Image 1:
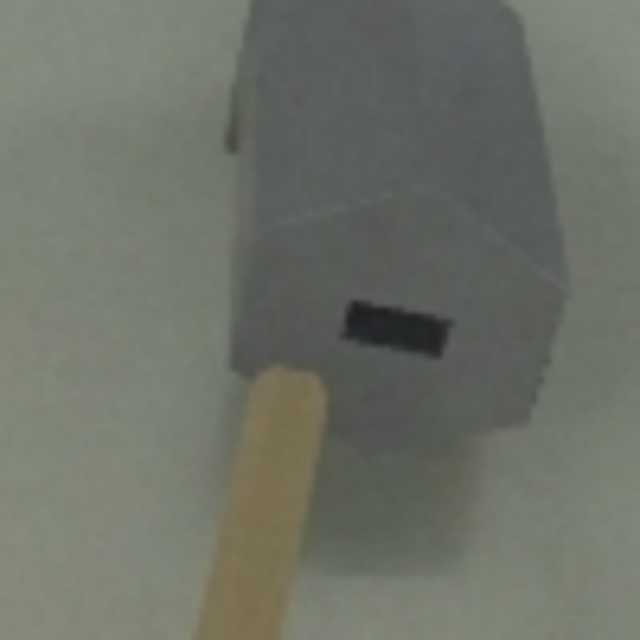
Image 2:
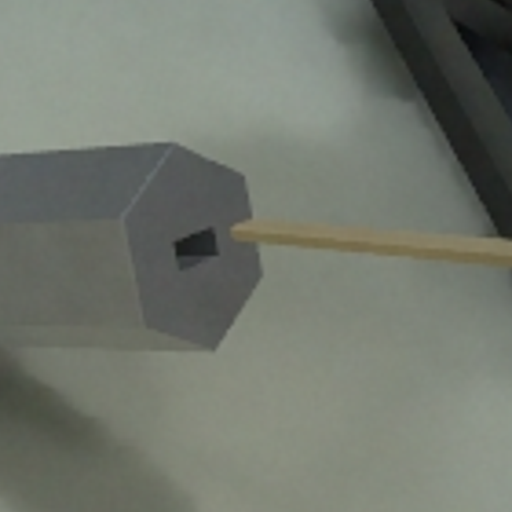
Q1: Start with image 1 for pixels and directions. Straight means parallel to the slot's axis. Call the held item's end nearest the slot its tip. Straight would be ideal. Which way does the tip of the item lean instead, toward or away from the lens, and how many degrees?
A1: Toward the lens, 2°
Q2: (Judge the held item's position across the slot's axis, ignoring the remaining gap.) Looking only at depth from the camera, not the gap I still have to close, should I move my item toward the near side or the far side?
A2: Toward the far side.
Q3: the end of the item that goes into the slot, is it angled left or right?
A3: right
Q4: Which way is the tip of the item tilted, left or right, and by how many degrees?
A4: Right, 7 degrees
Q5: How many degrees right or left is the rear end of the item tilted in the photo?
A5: 7° left.
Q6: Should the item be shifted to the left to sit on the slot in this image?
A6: No
